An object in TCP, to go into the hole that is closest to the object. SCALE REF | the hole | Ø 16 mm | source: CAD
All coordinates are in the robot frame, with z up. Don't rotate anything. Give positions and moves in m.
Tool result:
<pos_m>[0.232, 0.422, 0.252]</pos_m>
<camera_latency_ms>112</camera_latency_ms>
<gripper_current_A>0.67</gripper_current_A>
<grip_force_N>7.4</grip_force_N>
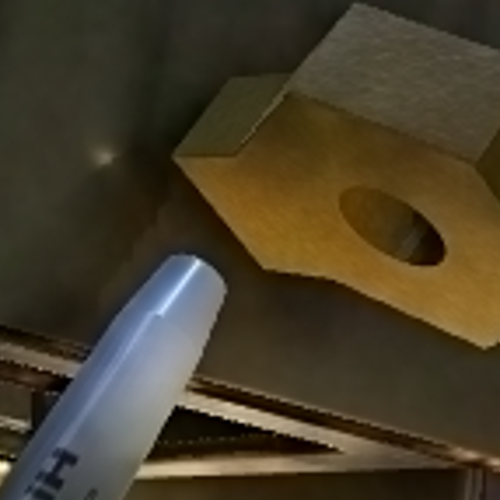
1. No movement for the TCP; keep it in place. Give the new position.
[0.232, 0.422, 0.252]
